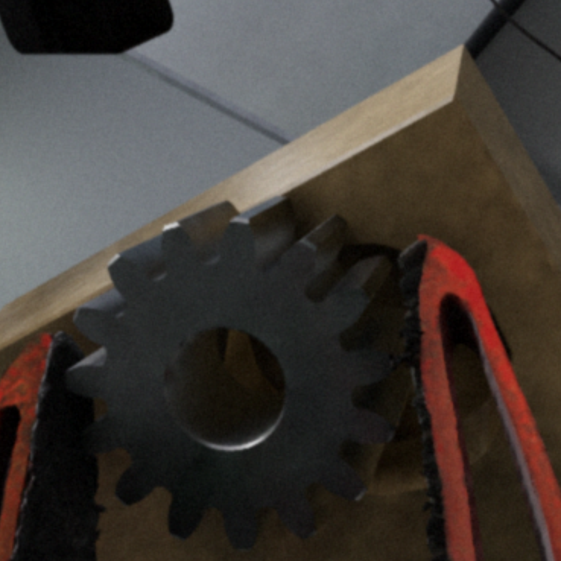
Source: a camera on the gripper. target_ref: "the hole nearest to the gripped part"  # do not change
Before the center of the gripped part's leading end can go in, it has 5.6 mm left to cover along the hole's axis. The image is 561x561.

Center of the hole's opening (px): (365, 375)
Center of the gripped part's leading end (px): (268, 342)
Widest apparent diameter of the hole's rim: 292 px
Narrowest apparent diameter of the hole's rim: 246 px
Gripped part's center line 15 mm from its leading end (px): (243, 368)
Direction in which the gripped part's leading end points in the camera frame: [0.23, -0.18, 0.96]
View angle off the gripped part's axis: 18°
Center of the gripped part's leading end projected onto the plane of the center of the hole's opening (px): (275, 324)
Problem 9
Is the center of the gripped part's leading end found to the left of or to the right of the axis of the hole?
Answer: Left
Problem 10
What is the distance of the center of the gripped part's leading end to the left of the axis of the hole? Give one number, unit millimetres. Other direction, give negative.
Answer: 14.9
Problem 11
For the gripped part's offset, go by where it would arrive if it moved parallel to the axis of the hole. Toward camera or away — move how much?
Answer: 3.7 mm away from the camera.
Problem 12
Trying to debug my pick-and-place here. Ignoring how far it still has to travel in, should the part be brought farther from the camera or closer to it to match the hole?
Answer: Farther
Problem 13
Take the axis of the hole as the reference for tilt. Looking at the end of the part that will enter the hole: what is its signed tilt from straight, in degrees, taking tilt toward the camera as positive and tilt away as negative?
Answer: -15°
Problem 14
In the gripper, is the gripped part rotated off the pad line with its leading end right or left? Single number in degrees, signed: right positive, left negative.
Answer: 0
